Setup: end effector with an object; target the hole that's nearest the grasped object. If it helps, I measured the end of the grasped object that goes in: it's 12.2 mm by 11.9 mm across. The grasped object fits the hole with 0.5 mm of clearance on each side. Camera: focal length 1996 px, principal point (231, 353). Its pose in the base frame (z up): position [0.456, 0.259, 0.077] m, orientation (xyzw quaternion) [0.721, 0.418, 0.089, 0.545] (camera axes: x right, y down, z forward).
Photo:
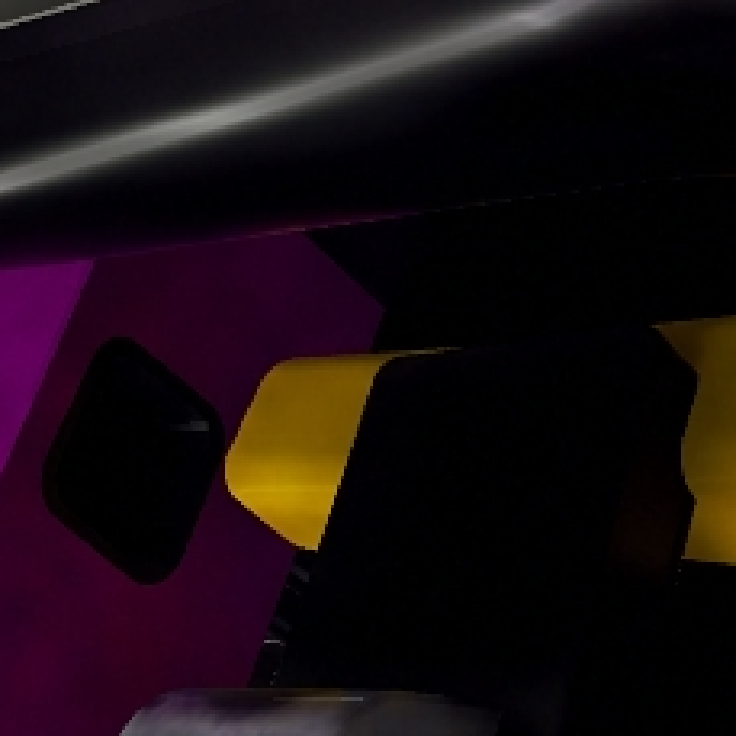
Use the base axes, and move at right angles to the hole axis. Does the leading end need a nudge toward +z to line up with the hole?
yes
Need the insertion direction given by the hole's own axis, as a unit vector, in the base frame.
[0.00, -1.00, 0.00]
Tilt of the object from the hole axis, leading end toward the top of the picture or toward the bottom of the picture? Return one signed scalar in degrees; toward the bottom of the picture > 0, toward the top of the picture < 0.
0.4
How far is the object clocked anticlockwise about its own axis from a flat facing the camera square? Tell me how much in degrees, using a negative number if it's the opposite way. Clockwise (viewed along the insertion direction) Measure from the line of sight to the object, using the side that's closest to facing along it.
-32.9
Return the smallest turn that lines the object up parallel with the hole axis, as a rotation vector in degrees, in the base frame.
[0, 0, 0]
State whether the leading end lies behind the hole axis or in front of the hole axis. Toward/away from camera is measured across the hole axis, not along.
behind
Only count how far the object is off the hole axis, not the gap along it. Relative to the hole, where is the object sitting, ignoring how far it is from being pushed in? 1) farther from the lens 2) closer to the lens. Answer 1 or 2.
1
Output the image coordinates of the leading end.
(270, 458)
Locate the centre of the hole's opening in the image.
(136, 461)
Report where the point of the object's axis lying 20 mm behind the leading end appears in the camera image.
(488, 450)
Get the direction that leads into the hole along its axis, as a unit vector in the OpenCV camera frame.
[-0.70, 0.06, 0.71]
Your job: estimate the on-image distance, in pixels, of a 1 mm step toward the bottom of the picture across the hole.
13.4
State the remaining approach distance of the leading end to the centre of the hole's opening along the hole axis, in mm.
9.8 mm
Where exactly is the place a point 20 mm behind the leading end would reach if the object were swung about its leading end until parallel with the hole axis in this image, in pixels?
(488, 452)
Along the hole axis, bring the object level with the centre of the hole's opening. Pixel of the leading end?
(178, 460)
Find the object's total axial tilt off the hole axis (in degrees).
0.5
